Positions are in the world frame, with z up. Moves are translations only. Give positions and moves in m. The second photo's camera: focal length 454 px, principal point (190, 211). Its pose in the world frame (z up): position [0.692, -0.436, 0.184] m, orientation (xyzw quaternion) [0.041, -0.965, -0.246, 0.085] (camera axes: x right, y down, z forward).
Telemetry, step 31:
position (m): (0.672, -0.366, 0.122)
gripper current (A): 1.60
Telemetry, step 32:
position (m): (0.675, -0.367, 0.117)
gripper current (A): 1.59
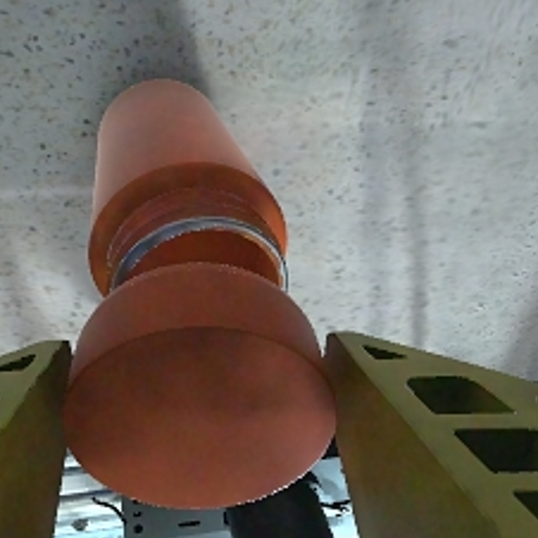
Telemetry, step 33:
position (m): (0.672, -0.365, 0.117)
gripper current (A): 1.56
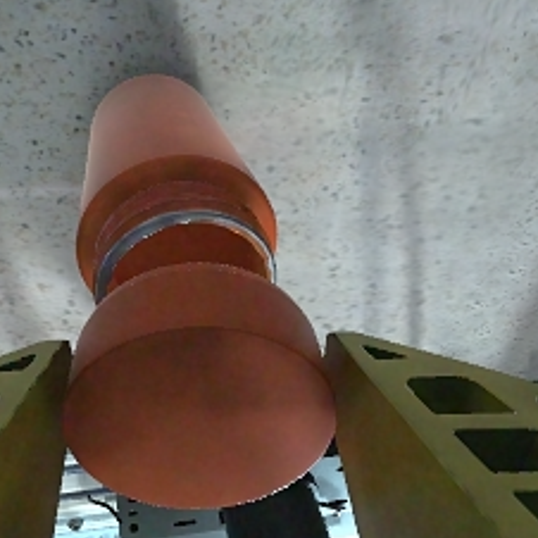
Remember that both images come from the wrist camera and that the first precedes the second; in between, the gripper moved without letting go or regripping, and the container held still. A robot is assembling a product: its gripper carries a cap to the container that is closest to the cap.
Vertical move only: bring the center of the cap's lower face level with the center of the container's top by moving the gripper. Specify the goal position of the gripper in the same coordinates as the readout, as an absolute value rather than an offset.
(0.672, -0.365, 0.108)
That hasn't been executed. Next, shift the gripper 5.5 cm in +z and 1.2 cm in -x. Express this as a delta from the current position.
(-0.012, 0.000, 0.055)
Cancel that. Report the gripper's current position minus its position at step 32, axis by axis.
(-0.003, 0.002, 0.000)
